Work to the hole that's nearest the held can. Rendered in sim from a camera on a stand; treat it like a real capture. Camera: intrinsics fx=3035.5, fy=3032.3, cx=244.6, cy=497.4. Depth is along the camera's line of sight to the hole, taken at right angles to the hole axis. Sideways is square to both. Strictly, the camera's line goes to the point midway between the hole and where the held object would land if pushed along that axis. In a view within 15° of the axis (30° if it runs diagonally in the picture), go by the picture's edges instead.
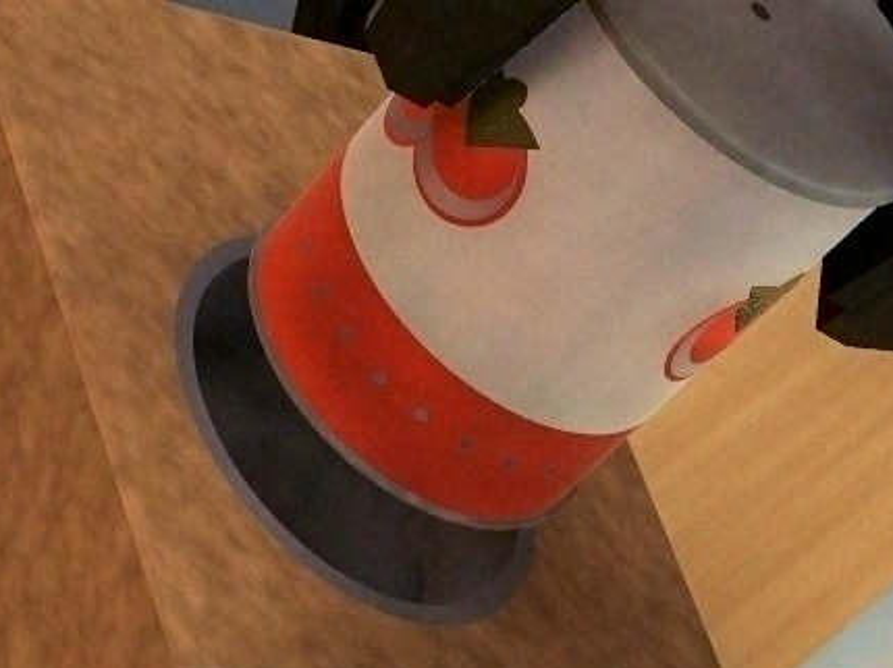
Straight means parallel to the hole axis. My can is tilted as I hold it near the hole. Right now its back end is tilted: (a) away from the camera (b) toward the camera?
b
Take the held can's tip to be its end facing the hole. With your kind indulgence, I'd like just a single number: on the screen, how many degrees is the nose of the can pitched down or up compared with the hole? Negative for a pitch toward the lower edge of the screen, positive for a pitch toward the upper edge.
-4°
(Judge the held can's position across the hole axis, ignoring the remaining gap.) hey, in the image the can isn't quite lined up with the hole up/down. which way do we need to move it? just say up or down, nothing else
down
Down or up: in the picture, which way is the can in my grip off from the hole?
up
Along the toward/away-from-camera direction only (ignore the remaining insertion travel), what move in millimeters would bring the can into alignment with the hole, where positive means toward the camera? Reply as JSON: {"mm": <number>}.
{"mm": 2.9}
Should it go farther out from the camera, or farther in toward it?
Farther in toward the camera, 2.9 mm.
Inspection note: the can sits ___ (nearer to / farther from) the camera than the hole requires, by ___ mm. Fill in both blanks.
Farther from, 2.9 mm
